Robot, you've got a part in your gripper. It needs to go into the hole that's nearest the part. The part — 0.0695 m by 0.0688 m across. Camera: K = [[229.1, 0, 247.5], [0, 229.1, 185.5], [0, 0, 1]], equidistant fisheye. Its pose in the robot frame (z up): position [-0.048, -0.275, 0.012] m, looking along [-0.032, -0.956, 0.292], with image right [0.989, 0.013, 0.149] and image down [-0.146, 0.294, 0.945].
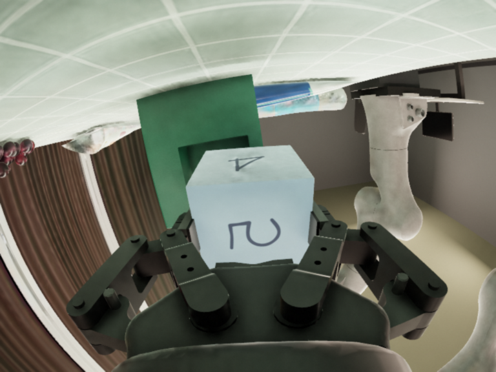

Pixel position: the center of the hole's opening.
[218, 175]

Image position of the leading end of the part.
[250, 186]

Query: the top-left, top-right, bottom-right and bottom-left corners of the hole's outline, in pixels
[177, 147], [247, 134], [258, 202], [192, 211]

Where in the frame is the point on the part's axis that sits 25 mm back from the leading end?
[251, 199]

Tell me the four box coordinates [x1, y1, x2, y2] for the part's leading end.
[205, 144, 290, 221]

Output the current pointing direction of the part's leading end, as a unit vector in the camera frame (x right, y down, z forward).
[-0.01, -0.41, 0.91]

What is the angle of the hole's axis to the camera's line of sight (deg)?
15.8

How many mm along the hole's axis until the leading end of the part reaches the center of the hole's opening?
Hard to tell from this far: roughly 22 to 46 mm. A closer look would help.

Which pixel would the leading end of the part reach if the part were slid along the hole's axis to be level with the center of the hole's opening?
[249, 176]

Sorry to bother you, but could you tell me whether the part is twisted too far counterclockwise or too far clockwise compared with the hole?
Clockwise

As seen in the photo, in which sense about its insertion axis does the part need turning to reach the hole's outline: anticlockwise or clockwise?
anticlockwise

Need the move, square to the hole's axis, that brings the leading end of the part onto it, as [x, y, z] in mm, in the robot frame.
[-31.1, 0.0, -6.0]

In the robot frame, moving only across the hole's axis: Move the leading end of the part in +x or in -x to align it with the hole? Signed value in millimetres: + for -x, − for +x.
31.1

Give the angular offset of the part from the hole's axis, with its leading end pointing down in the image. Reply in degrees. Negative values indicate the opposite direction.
-7.4

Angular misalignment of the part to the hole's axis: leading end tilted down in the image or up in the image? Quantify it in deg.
7.4° up
